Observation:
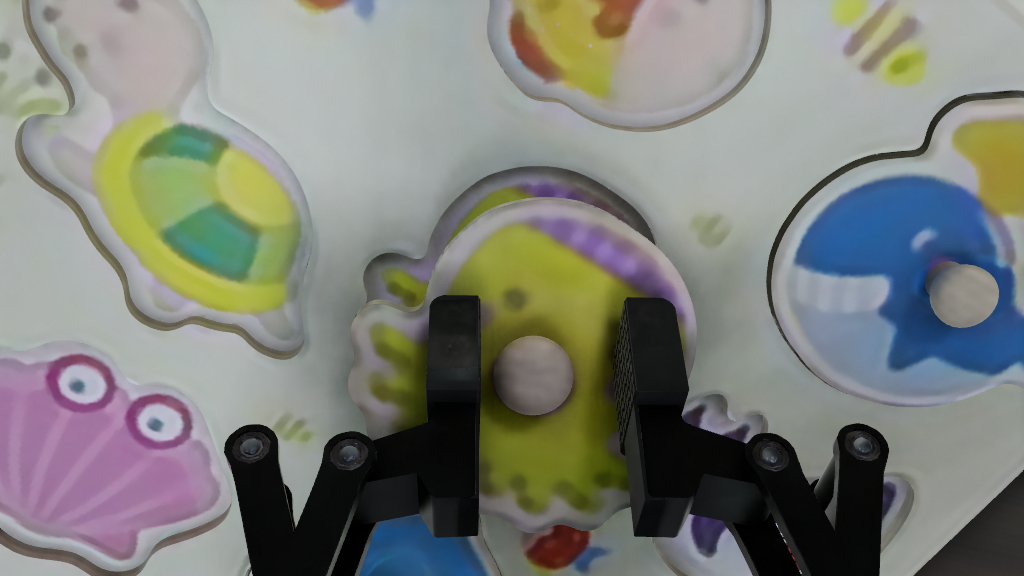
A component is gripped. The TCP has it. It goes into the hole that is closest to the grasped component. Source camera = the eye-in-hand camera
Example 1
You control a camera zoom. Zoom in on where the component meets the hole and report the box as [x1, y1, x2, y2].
[360, 10, 910, 560]
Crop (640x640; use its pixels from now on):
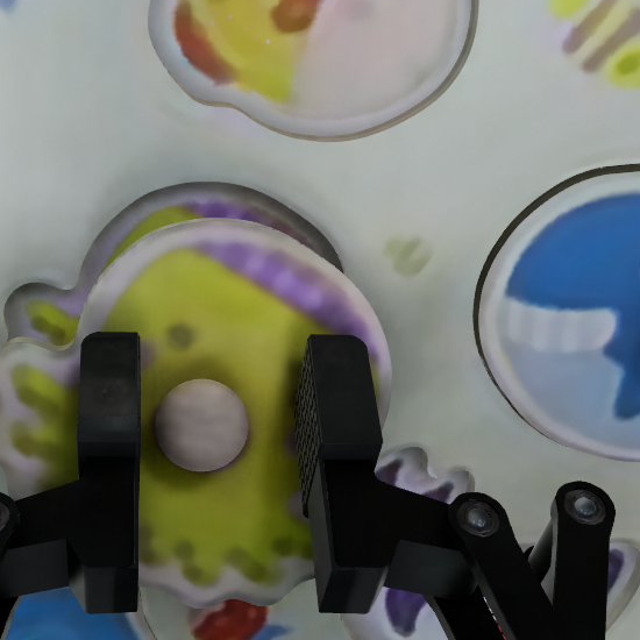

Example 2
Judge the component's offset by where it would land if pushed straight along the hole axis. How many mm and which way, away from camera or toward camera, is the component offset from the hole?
3.4 mm toward the camera.

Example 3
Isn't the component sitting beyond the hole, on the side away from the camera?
No

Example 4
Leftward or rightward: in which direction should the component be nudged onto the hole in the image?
Rightward

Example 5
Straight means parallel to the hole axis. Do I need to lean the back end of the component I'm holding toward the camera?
No.

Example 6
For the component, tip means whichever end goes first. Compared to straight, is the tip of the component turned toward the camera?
No
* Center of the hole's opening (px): (184, 354)
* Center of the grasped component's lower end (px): (194, 422)
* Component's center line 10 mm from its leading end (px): (198, 443)
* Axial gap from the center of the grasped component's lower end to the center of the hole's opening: 29.1 mm
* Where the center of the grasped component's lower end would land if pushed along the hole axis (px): (175, 337)
